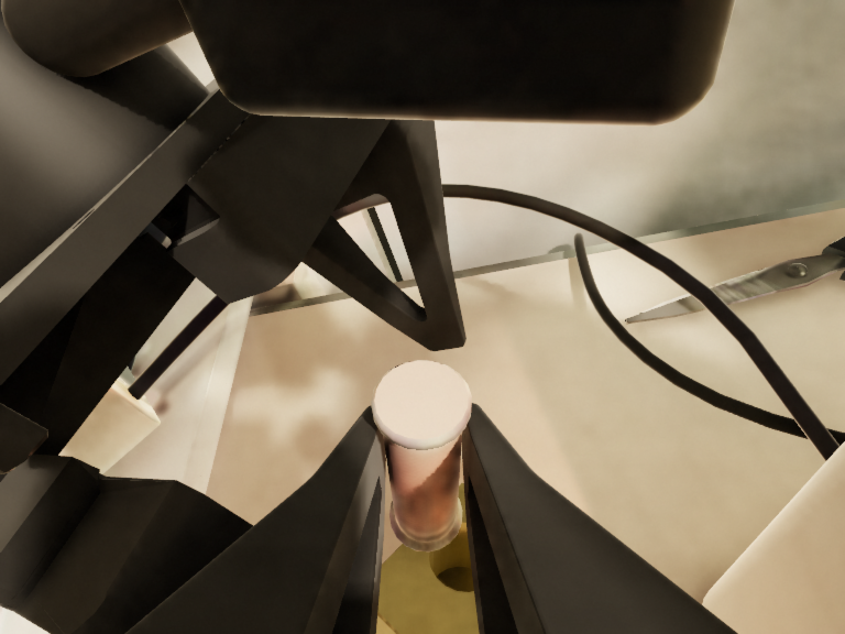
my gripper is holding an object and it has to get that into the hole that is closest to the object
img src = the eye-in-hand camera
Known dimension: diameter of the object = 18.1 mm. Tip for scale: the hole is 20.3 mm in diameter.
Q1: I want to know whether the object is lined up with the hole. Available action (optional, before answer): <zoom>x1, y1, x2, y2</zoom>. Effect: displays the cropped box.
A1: <zoom>230, 194, 670, 634</zoom>
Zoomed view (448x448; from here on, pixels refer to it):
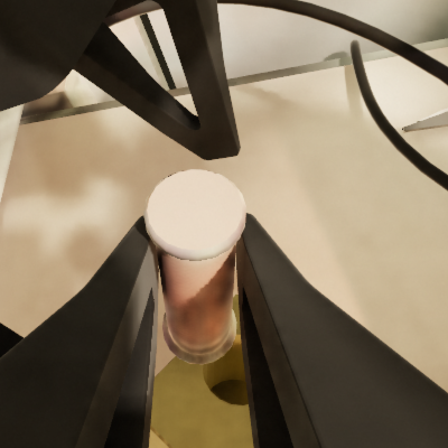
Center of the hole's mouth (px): [238, 367]
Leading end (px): [199, 327]
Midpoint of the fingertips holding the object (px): [196, 236]
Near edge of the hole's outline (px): [238, 405]
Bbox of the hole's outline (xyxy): [202, 334, 275, 404]
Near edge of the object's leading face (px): [196, 365]
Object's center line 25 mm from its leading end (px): [197, 280]
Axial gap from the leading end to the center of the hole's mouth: 24.9 mm
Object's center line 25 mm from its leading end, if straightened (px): [199, 264]
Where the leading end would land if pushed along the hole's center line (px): [199, 377]

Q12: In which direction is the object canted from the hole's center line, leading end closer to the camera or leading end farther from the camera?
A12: Farther

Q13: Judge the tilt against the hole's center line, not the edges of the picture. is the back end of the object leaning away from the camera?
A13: no

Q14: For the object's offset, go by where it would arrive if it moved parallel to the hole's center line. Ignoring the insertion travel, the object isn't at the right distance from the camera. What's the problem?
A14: It's too close to the camera.

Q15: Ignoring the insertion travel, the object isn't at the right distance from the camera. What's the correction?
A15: Move it farther from the camera.

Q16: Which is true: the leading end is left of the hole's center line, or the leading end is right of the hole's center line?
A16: Left

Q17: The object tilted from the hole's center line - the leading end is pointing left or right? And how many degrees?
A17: 0°
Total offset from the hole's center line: 11.3 mm
